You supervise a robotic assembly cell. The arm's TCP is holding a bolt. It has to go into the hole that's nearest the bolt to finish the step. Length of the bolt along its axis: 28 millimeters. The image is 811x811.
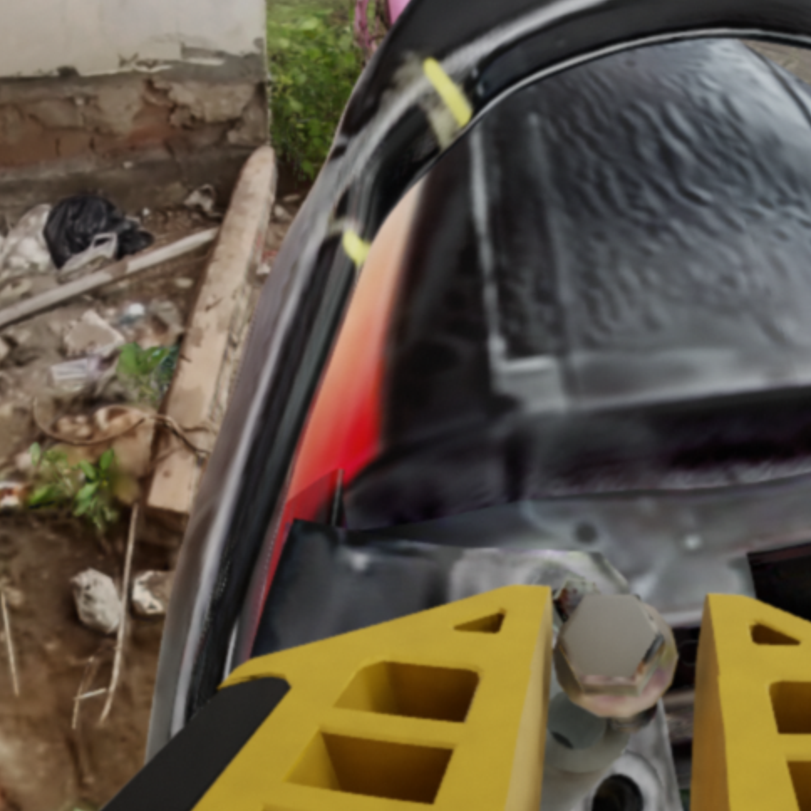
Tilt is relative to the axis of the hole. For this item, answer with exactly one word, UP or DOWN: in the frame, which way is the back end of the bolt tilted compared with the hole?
DOWN
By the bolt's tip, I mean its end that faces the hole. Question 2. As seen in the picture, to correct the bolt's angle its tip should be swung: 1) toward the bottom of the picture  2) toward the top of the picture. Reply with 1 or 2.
1
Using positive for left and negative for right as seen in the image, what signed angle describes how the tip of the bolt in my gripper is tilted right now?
-20.7°
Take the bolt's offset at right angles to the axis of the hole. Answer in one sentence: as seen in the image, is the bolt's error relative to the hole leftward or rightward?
Its error is rightward.
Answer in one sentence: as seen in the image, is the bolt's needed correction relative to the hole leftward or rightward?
Its needed correction is leftward.
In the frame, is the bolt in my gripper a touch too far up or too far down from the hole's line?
up
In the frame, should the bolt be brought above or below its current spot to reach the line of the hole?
Below
